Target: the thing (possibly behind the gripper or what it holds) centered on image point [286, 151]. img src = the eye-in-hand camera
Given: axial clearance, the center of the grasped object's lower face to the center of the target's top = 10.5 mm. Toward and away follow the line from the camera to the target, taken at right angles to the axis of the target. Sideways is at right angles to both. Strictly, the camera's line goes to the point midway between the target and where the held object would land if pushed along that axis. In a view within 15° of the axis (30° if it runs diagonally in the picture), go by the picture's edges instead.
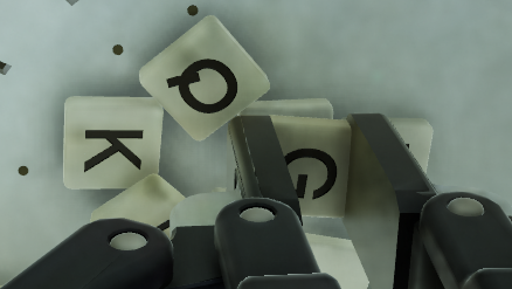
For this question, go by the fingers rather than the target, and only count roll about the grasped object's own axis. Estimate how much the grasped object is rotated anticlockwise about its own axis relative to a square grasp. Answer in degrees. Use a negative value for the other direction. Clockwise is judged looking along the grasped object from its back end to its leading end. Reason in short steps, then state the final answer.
Across its leading end, its midline runs from [253, 159] to [350, 165]
Square in the fingers, that would run from [253, 163] to [351, 161]
So it's rolled about 5° clockwise
So: -5
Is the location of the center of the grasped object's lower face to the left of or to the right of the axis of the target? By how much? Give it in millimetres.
right, 2.1 mm
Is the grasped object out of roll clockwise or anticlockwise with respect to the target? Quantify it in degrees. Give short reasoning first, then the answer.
Across its leading end, its midline runs from [253, 159] to [350, 165]
Matched to the target, that would run from [253, 164] to [351, 160]
So it's rolled about 7° clockwise
So: clockwise, 7°
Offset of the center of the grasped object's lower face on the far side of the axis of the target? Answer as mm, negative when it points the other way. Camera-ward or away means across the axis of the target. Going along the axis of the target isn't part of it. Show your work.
Leading end at [302, 162], target at [286, 151]
Gap along the axis ≈ 10.5 mm
Pushed straight on, it lands at [292, 139]
Its miss has a component of 8.1 px nearer to the camera
Scale that way ≈ 4.49 px/mm
Offset = 8.1 / 4.49 = 1.8 mm
So: -1.8
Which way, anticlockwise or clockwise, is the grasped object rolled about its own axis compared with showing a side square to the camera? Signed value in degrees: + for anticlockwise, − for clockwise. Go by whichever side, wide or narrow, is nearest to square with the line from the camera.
-28
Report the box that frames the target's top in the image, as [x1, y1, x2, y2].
[239, 105, 335, 195]
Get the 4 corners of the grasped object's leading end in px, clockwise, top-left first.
[260, 112], [359, 119], [342, 208], [247, 203]
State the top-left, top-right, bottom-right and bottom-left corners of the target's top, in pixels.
[239, 109], [335, 105], [330, 191], [239, 195]
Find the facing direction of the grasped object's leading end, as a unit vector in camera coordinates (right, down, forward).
[-0.07, -0.44, 0.90]
